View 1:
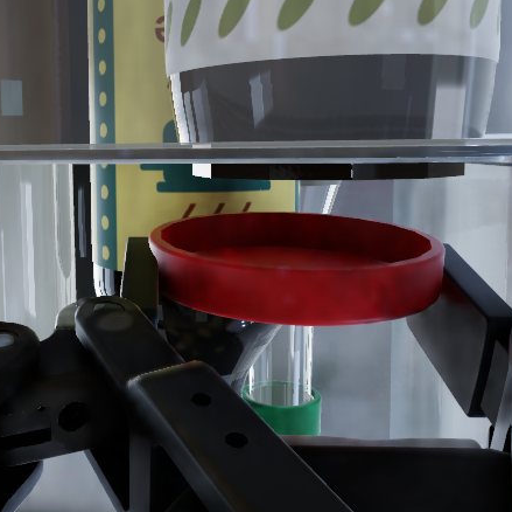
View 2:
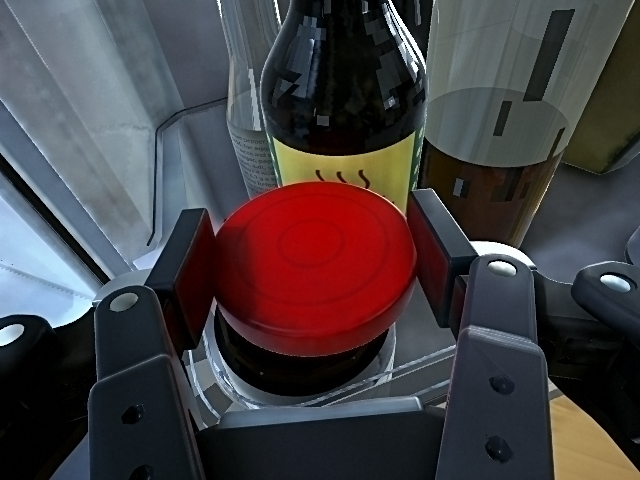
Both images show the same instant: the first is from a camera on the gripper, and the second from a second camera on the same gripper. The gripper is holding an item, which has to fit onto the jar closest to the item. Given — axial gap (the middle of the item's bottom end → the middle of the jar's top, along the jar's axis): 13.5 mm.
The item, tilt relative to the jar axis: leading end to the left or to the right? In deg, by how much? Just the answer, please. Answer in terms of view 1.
1° right
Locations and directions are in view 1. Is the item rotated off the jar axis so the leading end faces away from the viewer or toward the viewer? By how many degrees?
4° toward
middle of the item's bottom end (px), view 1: [291, 235]
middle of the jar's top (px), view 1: [323, 175]
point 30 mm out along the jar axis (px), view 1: [321, 309]
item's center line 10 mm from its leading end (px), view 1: [289, 278]
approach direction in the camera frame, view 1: [0.00, -1.00, -0.08]
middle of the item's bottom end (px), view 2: [314, 265]
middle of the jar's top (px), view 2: [298, 294]
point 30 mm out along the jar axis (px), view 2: [286, 238]
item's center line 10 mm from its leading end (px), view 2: [311, 244]
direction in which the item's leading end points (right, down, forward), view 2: [0.08, 0.70, 0.71]
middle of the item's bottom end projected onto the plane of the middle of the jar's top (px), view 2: [317, 288]
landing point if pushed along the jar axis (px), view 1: [292, 174]
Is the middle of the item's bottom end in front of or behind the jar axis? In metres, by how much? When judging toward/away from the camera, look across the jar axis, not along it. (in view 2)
0.0010 m behind
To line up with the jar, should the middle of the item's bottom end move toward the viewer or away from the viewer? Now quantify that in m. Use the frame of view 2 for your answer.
0.0010 m toward
